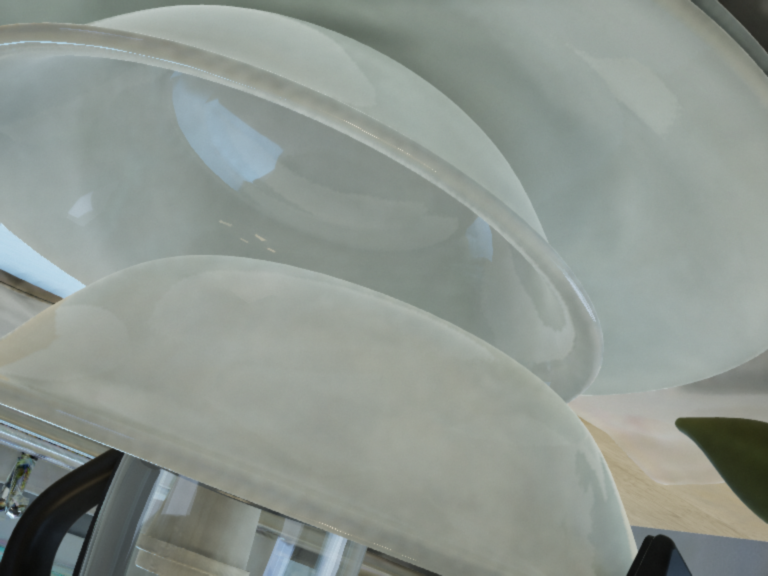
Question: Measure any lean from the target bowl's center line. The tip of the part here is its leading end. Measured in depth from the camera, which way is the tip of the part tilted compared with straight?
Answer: Toward the camera
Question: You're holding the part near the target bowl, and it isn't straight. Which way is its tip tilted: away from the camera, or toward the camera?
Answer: toward
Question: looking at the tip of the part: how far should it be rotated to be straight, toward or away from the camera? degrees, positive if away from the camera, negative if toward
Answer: +5°
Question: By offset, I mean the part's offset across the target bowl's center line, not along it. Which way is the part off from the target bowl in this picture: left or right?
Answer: right
